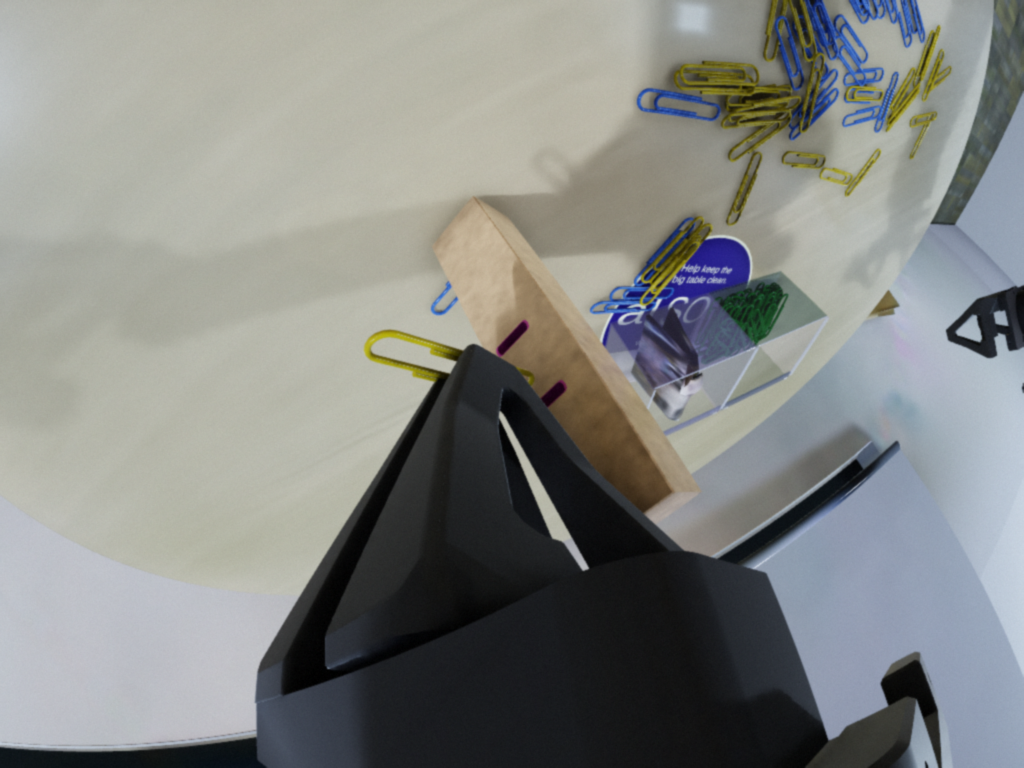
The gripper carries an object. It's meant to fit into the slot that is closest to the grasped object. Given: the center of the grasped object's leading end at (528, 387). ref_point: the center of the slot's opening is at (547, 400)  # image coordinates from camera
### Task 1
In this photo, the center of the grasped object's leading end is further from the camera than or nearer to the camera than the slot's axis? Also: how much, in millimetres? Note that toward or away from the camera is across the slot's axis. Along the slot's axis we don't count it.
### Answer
Further, 3.5 mm
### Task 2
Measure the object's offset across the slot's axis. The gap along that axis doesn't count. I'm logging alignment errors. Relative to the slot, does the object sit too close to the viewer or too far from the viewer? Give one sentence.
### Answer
It sits too far from the viewer.
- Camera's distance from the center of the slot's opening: 12.6 cm
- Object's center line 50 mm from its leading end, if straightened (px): (368, 340)
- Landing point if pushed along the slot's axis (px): (539, 390)
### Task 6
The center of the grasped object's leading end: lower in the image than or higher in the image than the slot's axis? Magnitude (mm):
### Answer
Higher, 1.8 mm
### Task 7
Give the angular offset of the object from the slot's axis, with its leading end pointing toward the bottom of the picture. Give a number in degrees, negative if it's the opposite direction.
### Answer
-1
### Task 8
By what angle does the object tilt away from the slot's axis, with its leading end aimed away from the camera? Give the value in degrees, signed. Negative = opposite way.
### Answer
0
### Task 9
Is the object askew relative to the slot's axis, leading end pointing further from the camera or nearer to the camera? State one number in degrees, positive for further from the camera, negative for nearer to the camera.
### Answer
0
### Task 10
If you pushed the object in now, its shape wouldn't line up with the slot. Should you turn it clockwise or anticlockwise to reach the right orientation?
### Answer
Turn it anticlockwise.
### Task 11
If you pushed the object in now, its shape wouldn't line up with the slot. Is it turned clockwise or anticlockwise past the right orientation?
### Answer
It's turned clockwise past it.
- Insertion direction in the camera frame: [0.66, 0.19, 0.73]
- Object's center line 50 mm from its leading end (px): (366, 344)
